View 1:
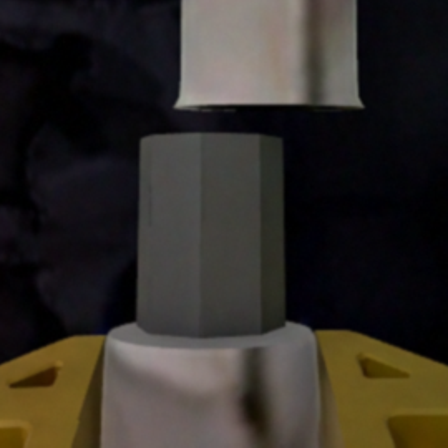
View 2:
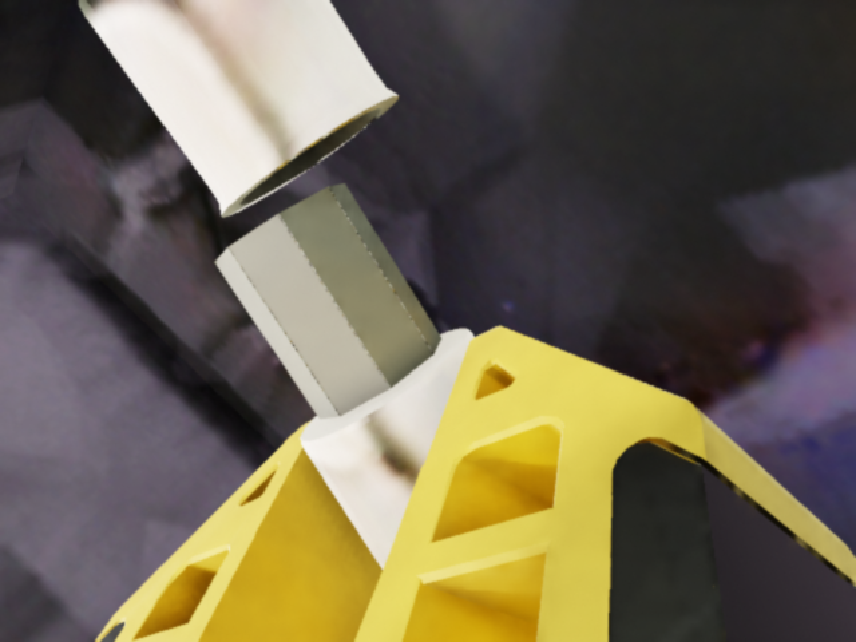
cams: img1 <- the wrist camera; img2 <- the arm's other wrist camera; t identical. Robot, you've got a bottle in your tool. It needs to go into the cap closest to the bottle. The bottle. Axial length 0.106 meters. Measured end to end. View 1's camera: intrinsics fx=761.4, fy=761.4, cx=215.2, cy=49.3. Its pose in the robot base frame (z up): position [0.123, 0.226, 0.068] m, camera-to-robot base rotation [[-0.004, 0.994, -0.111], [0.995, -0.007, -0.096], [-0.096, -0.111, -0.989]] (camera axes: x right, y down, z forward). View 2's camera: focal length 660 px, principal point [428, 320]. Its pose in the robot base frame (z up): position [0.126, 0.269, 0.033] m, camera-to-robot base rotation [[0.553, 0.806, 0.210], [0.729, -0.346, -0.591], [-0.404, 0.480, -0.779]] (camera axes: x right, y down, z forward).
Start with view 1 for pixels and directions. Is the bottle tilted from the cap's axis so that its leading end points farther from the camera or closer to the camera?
Farther

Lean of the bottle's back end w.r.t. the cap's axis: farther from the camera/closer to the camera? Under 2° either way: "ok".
Closer

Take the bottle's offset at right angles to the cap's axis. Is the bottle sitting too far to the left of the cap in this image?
Yes

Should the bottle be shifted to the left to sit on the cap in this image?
No

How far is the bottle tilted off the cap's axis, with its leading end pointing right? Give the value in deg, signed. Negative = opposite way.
-1

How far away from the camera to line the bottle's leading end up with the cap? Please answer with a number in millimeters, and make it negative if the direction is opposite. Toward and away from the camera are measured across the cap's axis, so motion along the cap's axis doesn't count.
2
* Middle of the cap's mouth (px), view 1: [268, 108]
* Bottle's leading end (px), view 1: [210, 137]
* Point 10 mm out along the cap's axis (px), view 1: [269, 189]
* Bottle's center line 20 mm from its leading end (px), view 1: [211, 309]
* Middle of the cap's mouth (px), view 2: [311, 157]
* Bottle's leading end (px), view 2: [280, 221]
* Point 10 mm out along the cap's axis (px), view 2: [362, 232]
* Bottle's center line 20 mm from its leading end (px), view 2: [373, 365]
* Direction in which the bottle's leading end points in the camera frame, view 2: [-0.53, -0.84, -0.13]
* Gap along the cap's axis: 4 mm
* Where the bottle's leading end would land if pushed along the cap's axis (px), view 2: [260, 194]
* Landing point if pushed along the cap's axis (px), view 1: [210, 107]
